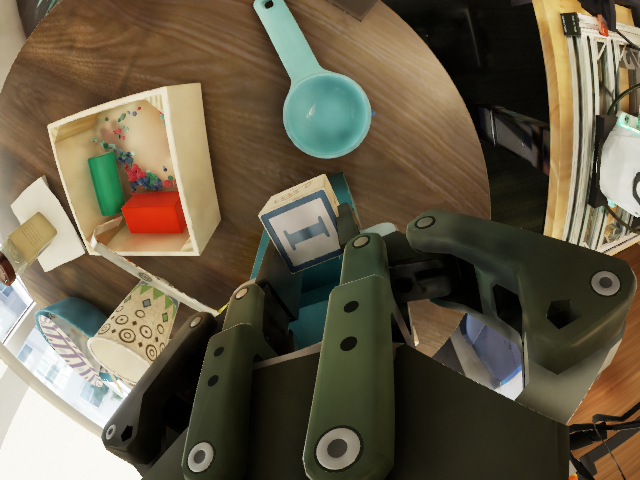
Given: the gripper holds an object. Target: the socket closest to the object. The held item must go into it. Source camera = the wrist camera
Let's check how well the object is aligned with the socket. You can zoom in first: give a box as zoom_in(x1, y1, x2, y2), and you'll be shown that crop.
zoom_in(220, 150, 430, 360)
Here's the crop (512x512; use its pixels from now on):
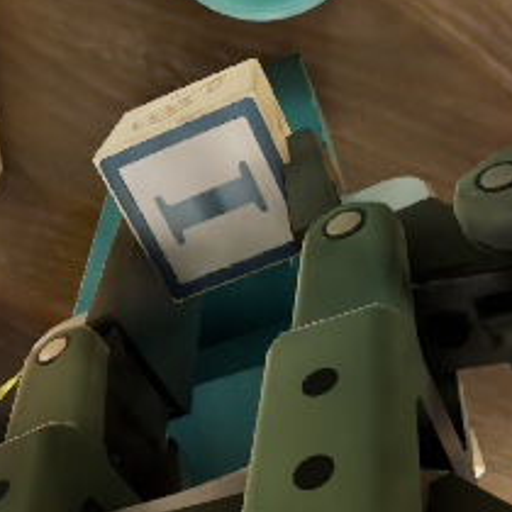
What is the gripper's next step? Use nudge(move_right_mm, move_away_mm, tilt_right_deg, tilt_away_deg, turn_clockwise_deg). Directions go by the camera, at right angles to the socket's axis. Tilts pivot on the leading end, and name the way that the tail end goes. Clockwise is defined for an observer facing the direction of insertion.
nudge(-11.2, -1.0, -1, -9, 1)
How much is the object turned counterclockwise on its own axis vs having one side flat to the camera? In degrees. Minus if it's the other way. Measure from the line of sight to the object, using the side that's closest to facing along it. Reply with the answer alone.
-11
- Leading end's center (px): x=250, y=241
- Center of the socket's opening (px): x=225, y=321
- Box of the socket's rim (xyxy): [150, 250, 305, 399]
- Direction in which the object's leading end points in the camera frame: [0.39, 0.85, 0.35]
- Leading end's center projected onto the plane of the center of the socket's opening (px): x=274, y=292
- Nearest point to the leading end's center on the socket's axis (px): x=198, y=271
